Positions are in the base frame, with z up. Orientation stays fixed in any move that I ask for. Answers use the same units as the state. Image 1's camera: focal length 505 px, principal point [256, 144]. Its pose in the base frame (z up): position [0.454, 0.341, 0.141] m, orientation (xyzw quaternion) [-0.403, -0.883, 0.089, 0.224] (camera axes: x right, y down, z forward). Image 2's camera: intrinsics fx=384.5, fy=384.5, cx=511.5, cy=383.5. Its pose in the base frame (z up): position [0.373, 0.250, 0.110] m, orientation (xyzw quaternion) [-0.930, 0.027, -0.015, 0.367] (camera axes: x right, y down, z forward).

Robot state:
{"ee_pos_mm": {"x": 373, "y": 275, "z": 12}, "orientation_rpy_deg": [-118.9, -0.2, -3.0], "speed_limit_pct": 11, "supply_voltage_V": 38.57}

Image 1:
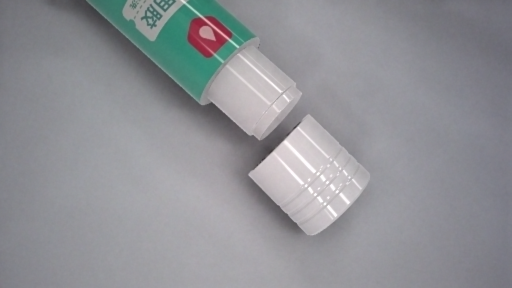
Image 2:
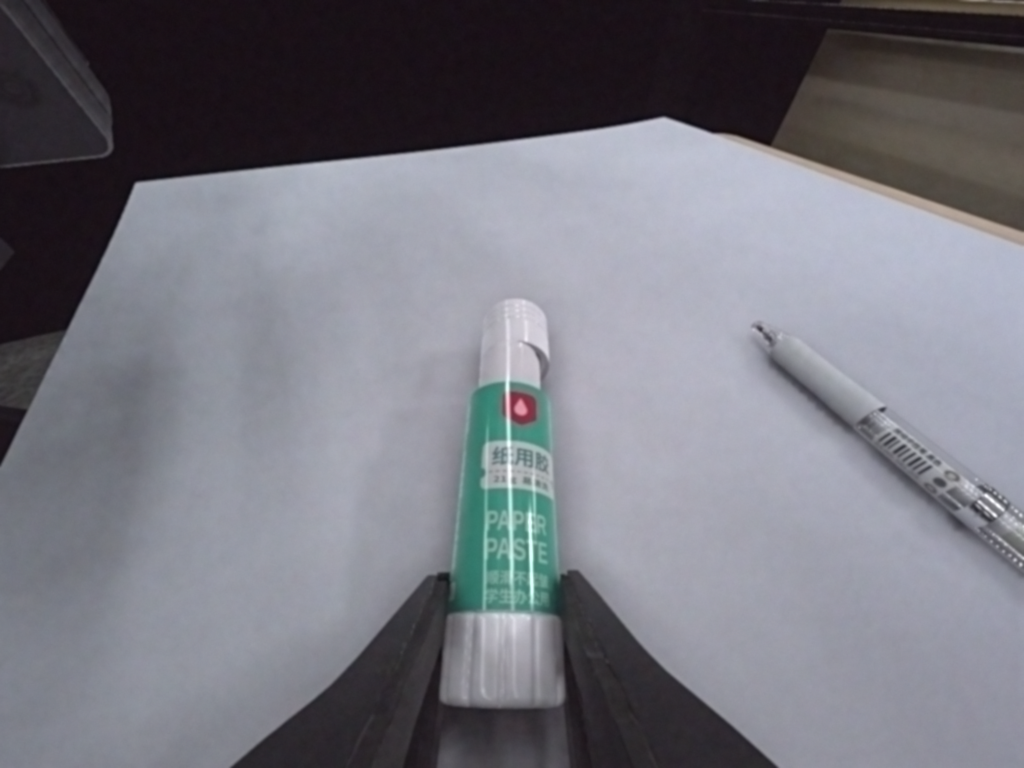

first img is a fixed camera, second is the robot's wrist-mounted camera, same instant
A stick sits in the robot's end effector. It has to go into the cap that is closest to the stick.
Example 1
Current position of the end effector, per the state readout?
{"x": 373, "y": 275, "z": 12}
